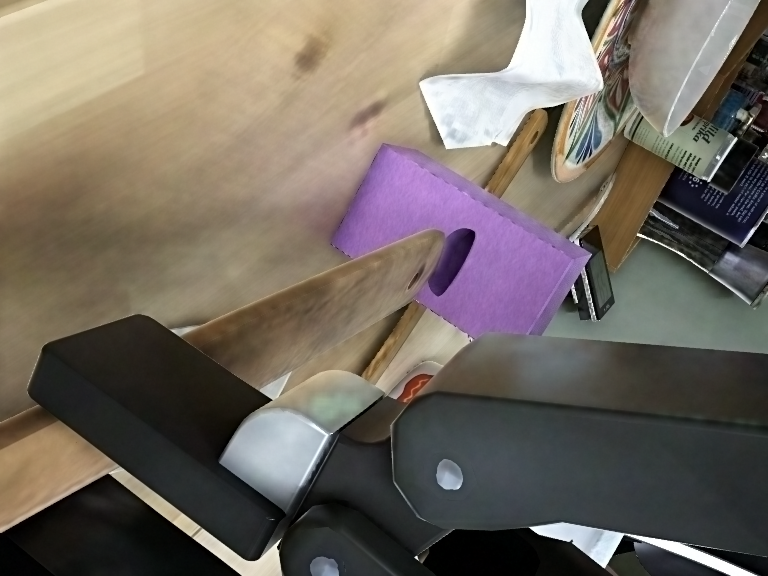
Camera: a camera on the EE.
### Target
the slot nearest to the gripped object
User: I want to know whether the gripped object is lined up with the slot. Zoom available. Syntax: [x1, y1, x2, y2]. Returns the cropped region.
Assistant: [160, 60, 560, 460]
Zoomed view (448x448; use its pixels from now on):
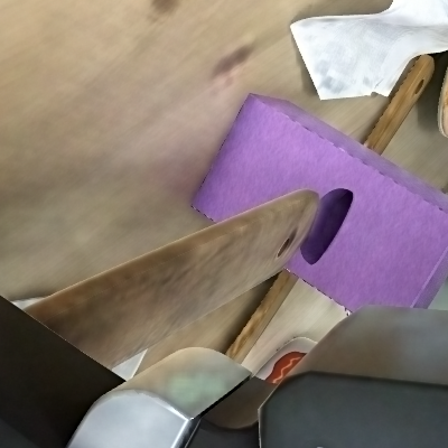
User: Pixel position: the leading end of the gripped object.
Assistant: [294, 224]
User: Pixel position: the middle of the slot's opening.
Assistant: [323, 223]
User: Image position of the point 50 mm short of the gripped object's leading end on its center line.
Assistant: [232, 254]
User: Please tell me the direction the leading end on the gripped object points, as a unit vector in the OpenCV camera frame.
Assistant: [0.34, -0.17, 0.92]
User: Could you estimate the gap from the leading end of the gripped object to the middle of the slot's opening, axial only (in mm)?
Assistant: 47.8 mm
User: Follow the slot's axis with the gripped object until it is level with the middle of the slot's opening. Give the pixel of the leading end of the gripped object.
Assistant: [343, 217]
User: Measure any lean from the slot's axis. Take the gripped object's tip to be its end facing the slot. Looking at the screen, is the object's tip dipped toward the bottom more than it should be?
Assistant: No
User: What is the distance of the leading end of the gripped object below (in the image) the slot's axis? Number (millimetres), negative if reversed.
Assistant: -1.1
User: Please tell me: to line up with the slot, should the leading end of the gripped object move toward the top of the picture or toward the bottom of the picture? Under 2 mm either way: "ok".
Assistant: ok
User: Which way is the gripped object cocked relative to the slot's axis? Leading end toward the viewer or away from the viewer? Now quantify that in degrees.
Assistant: Away, 2°
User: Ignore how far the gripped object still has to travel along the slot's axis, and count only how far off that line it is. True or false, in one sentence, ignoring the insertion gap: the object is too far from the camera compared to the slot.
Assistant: False, it is not too far from the camera.
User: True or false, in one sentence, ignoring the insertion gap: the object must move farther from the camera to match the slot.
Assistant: True, it must move farther from the camera.
